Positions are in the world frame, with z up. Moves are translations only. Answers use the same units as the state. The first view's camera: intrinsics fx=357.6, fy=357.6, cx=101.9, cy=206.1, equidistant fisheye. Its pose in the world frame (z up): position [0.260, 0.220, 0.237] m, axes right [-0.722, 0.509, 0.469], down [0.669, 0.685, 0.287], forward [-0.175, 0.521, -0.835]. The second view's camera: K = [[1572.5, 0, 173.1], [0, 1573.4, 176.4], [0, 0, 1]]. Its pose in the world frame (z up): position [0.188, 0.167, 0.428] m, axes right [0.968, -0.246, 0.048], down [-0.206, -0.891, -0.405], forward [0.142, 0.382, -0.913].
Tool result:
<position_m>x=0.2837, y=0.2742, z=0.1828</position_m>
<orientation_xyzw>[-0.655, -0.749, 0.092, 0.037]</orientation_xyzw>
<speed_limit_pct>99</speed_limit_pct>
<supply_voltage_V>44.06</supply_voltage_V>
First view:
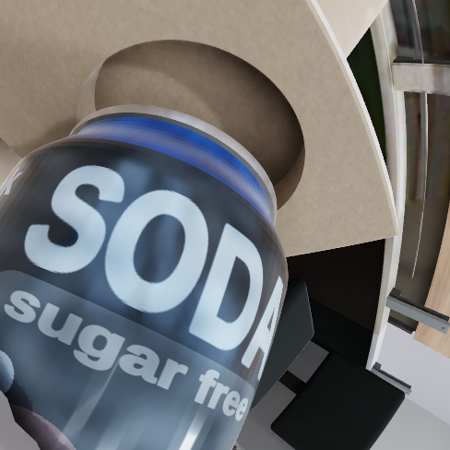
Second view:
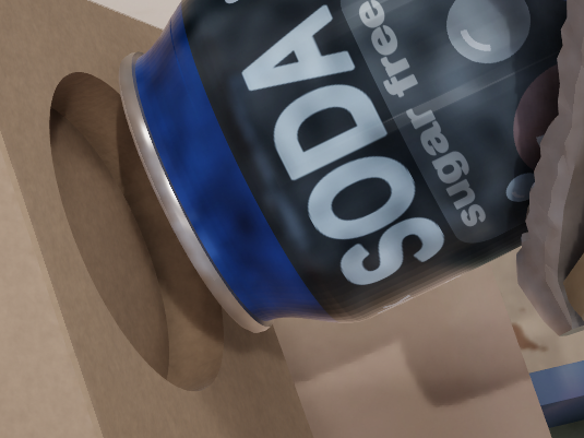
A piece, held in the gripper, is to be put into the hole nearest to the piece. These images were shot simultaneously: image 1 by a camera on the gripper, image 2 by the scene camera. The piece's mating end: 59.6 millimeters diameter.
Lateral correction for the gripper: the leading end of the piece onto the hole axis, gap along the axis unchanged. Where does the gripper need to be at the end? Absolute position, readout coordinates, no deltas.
x=0.2819, y=0.2704, z=0.1860
